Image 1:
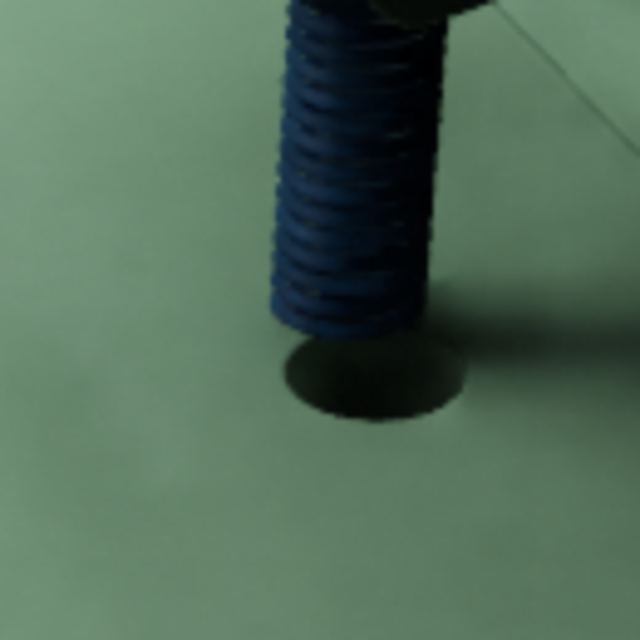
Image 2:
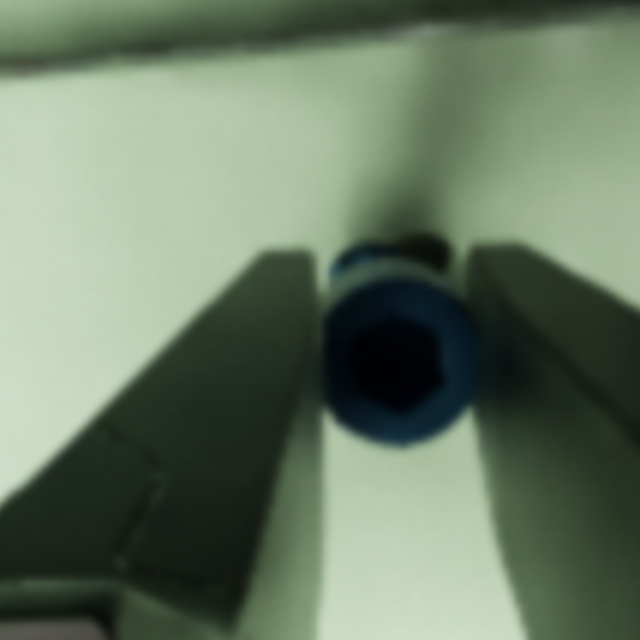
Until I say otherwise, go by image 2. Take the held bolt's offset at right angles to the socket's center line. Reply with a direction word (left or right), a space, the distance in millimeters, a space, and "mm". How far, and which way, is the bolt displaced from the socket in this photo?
left 5 mm
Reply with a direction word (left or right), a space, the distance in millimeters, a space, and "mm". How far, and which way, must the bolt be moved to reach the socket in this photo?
right 5 mm
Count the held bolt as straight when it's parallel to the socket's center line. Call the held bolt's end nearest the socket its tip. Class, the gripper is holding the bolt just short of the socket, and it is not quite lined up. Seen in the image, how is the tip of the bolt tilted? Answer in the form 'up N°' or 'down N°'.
down 2°
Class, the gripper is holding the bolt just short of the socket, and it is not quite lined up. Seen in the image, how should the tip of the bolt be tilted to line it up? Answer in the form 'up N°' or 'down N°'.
up 2°
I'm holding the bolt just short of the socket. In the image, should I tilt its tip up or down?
Up
